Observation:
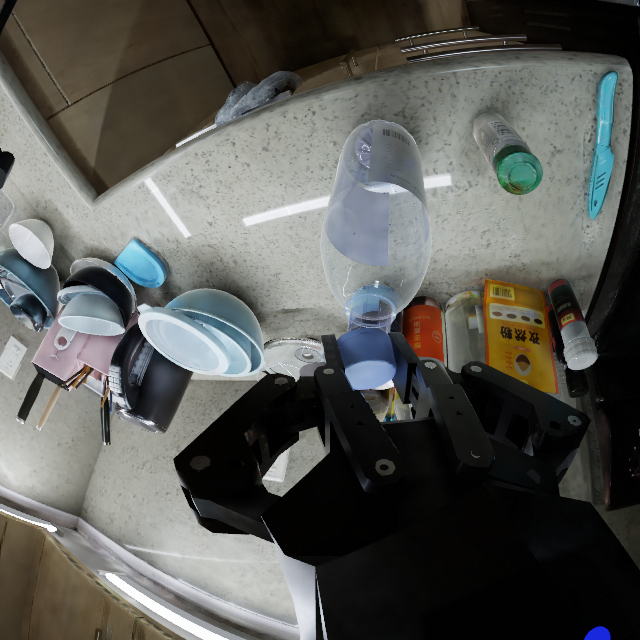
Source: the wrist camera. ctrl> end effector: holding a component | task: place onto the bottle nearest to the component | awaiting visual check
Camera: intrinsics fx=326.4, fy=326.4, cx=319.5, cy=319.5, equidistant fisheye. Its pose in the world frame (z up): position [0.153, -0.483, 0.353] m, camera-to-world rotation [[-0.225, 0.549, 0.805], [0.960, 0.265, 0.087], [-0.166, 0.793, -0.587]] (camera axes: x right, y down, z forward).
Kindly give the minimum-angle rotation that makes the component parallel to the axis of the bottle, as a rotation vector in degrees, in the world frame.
[11, 7, 0]
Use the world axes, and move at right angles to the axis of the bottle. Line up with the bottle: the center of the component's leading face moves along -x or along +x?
+x
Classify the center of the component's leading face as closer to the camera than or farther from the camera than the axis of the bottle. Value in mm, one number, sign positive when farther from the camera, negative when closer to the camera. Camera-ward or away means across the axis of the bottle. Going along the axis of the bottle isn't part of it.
-5
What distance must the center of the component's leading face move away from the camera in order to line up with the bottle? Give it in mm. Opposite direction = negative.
5
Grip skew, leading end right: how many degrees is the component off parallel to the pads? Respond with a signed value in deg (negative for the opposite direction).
1
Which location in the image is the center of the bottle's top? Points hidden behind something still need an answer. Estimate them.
(368, 336)
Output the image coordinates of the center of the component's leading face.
(362, 345)
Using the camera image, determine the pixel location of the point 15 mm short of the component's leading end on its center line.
(366, 370)
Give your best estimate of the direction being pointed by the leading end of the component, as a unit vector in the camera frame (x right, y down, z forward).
[-0.05, -0.76, 0.65]
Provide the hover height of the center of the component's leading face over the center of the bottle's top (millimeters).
10 mm
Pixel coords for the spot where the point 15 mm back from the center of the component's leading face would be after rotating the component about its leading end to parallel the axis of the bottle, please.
(359, 370)
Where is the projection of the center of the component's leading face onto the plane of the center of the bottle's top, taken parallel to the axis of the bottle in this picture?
(364, 330)
